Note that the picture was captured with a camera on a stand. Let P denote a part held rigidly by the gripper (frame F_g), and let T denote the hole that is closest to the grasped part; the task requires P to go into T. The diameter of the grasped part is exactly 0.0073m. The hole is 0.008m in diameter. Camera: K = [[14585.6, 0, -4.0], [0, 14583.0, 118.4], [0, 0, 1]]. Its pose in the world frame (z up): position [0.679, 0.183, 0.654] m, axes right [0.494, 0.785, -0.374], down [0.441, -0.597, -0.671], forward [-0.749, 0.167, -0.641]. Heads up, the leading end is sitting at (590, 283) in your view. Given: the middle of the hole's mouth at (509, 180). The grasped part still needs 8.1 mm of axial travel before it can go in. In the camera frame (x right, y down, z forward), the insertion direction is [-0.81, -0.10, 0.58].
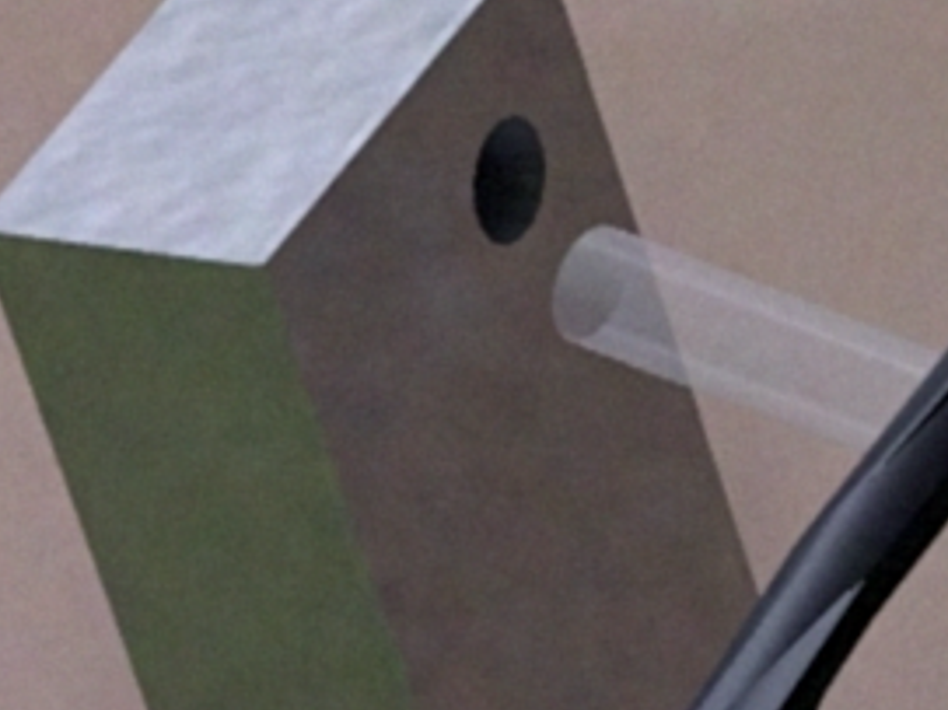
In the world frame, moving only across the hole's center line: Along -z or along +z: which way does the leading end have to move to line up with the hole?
+z
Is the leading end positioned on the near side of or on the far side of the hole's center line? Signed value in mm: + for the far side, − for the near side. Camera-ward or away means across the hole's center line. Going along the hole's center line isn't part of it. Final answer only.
-2
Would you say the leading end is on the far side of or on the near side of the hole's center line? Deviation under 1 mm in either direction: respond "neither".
near side
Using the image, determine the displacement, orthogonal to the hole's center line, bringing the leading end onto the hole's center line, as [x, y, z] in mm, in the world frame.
[-2.7, 5.0, 1.9]
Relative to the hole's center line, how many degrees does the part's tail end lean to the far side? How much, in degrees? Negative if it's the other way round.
-2
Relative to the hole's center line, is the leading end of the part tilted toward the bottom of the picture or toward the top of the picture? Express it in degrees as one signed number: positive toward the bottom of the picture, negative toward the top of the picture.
-11
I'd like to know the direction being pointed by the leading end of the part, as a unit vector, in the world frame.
[-0.94, -0.32, 0.10]
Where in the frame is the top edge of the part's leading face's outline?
(607, 225)
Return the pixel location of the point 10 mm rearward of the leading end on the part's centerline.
(719, 333)
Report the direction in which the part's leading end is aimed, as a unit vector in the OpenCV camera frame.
[-0.75, -0.29, 0.59]
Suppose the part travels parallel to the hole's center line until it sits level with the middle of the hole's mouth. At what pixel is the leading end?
(479, 269)
